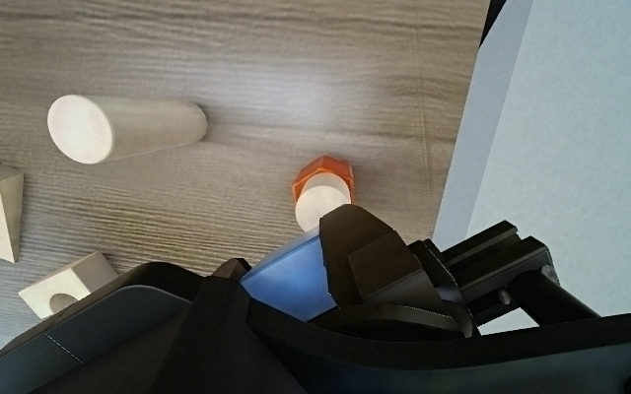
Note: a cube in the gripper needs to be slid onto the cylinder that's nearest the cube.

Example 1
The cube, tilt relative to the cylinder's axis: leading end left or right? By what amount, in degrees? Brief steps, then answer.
Leading end at (313, 268)
20 mm back along its center line: (306, 287)
If it were straight, that would be at (308, 302)
The difference has a component of 3.9 px left
At about 3.08 px/mm, that's 3.9 / 3.08 = 1.3 mm
Its rear end leans asin(1.3 / 20) = 4° that way, so its leading end points right
So: 4° right

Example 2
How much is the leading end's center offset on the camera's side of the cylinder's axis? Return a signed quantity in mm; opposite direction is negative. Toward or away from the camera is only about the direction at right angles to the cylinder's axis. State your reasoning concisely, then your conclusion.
Leading end at (313, 268), cylinder at (323, 213)
Gap along the axis ≈ 36.9 mm
Pushed straight on, it lands at (320, 228)
Its miss has a component of 15.9 px away from the camera
Scale that way ≈ 1.8 px/mm
Offset = 15.9 / 1.8 = 8.8 mm
So: -8.8

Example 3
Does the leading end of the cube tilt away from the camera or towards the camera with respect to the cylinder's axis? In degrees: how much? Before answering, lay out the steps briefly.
Leading end at (313, 268)
20 mm back along its center line: (306, 287)
If it were straight, that would be at (308, 302)
The difference has a component of 12.7 px towards the camera
At about 2.57 px/mm, that's 12.7 / 2.57 = 4.9 mm
Its rear end leans asin(4.9 / 20) = 14° that way, so its leading end points away from the camera
So: 14° away
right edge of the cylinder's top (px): (351, 217)
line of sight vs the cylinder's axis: 22°
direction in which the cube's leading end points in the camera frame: [0.11, -0.06, 0.99]
